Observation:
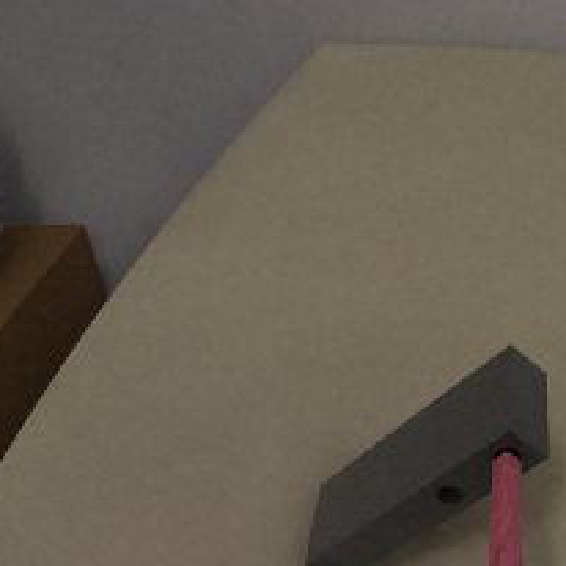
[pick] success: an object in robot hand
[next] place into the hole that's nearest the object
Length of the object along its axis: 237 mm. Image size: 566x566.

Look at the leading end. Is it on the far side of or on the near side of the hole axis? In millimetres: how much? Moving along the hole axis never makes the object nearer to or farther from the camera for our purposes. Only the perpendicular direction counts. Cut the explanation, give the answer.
near side, 2.2 mm

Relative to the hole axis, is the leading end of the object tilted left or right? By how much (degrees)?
0 deg

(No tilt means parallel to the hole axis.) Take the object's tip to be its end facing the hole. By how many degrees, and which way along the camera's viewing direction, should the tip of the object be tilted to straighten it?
20° toward the camera

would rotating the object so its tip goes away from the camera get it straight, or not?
no

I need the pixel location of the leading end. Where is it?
(506, 456)

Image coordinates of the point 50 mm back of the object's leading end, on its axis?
(505, 542)

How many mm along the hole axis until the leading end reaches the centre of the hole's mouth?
1.1 mm

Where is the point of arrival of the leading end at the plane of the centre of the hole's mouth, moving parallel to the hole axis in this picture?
(506, 453)
